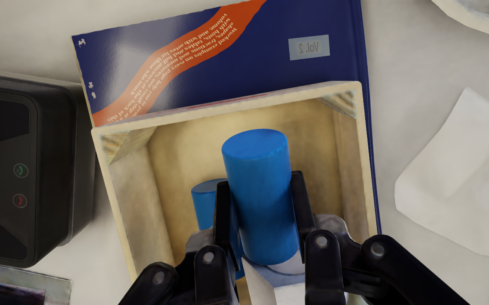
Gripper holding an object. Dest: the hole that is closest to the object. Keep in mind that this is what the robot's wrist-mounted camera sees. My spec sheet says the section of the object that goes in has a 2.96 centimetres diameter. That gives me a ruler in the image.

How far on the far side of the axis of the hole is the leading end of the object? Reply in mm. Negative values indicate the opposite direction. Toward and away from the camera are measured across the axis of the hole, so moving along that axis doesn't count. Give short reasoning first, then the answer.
Leading end at x=271, y=244, hole at x=293, y=247
Gap along the axis ≈ 1.1 mm
Pushed straight in, it lands at x=271, y=246
Its miss has a component of 4.1 px farther from the camera
Scale that way ≈ 1.36 px/mm
Offset = 4.1 / 1.36 = 3.0 mm
=> 3.0
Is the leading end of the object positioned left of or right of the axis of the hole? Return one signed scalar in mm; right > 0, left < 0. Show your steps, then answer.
Leading end at x=271, y=244, hole at x=293, y=247
Gap along the axis ≈ 1.1 mm
Pushed straight in, it lands at x=271, y=246
Its miss has a component of 21.1 px left
Scale that way ≈ 1.94 px/mm
Offset = 21.1 / 1.94 = 10.9 mm
=> -10.9
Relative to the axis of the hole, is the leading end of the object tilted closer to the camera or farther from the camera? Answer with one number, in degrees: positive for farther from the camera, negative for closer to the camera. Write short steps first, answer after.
If it were straight, the object would be seen about 48° from end-on
It's seen about 48° from end-on
Its rear end leans 48 - 48 = 0°
=> 0
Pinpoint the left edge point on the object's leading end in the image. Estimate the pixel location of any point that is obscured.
x=243, y=248
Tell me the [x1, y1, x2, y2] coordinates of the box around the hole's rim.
[259, 225, 328, 273]
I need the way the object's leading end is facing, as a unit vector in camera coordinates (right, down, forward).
[0.17, 0.88, 0.45]
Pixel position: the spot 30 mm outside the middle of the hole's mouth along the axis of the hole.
x=286, y=199
